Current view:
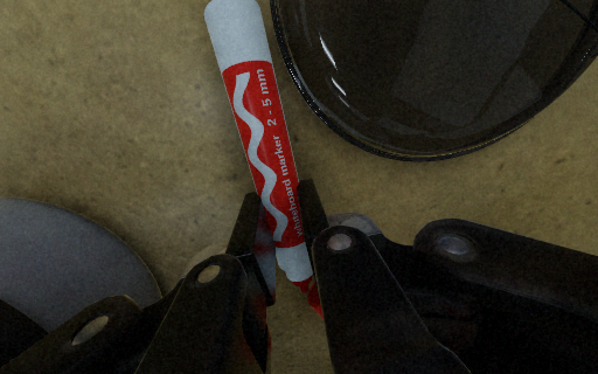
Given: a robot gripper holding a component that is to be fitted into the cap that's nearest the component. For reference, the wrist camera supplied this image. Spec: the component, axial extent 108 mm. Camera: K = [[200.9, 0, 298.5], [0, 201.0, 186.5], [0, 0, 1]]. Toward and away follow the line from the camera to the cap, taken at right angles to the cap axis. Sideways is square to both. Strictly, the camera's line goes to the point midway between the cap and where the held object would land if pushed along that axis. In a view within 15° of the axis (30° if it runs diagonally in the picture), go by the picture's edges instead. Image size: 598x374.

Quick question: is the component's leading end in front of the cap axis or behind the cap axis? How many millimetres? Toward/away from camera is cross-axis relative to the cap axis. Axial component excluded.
In front, 5 mm

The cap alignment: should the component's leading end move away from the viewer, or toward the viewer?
Away

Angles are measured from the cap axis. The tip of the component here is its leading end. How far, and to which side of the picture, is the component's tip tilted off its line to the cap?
24° to the left

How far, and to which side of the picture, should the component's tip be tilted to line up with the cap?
24° to the right
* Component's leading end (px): (305, 290)
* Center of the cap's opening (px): (320, 290)
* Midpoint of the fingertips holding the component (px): (284, 205)
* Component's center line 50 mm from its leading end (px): (277, 184)
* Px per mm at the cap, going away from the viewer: 1.3
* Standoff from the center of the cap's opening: 10 mm
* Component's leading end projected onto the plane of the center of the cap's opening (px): (319, 304)
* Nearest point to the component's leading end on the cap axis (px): (307, 277)
